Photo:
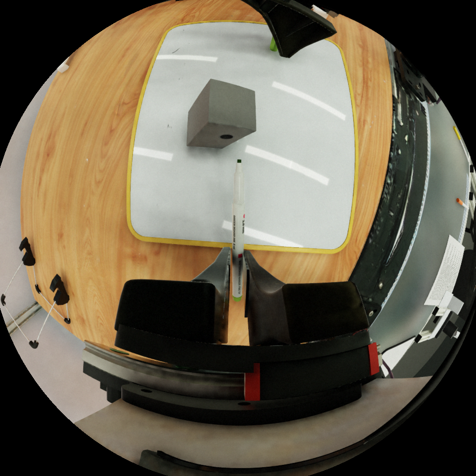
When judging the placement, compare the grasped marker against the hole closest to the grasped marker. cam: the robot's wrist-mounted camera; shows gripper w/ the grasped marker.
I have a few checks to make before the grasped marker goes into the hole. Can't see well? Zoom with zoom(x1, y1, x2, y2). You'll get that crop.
zoom(170, 110, 280, 220)
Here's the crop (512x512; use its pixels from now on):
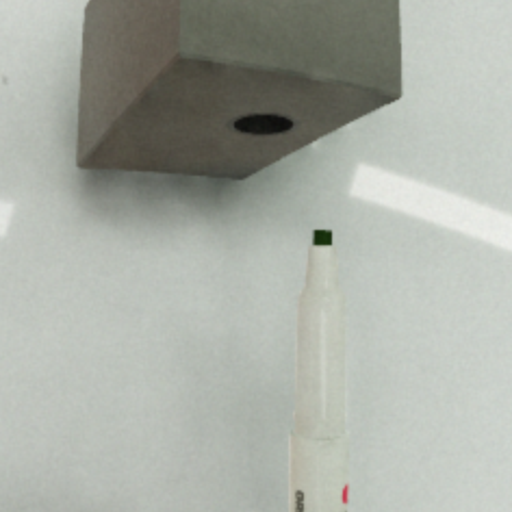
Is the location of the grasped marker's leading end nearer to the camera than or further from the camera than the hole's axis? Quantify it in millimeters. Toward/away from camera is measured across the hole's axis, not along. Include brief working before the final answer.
Leading end at (322, 230), hole at (263, 124)
Gap along the axis ≈ 24.0 mm
Pushed straight in, it lands at (321, 89)
Its miss has a component of 34.8 px nearer to the camera
Scale that way ≈ 1.99 px/mm
Offset = 34.8 / 1.99 = 17.5 mm
So: Nearer, 17.5 mm
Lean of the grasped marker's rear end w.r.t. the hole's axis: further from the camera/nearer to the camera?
Further
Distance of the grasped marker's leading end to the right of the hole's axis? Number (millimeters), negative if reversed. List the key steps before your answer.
Leading end at (322, 230), hole at (263, 124)
Gap along the axis ≈ 24.0 mm
Pushed straight in, it lands at (321, 89)
Its miss has a component of 58.1 px to the right
Scale that way ≈ 5.99 px/mm
Offset = 58.1 / 5.99 = 9.7 mm
So: 9.7
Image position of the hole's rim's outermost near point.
(262, 114)
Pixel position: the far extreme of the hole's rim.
(264, 134)
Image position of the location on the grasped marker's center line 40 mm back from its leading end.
(319, 475)
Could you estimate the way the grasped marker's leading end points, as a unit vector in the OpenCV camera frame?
[0.01, -0.91, -0.43]
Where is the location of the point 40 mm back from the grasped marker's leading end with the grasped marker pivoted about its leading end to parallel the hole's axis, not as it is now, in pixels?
(323, 484)
